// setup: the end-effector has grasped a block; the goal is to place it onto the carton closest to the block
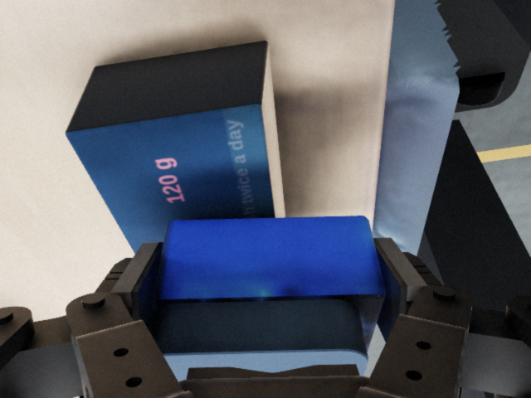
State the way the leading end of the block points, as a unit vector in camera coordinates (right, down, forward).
[-0.02, -0.71, 0.70]

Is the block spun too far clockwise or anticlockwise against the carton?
clockwise

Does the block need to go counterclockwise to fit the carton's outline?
Yes

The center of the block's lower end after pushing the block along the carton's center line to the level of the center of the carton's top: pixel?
[263, 250]

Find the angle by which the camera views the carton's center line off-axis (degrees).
60

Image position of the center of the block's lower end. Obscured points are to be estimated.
[266, 274]

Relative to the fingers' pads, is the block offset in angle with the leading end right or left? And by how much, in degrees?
0 degrees

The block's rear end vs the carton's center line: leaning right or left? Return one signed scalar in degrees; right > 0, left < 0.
-4

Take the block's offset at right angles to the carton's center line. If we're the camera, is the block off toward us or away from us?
toward us

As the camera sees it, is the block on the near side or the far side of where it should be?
the near side

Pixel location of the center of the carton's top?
[215, 272]

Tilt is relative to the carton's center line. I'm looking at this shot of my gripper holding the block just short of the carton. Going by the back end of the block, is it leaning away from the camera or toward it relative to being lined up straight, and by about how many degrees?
Toward the camera, 5°

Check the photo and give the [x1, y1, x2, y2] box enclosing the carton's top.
[60, 103, 293, 356]

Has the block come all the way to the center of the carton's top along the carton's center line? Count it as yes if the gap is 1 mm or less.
no

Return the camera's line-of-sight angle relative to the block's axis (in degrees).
55

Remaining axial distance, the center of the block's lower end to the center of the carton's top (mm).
10 mm

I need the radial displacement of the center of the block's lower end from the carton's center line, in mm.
23
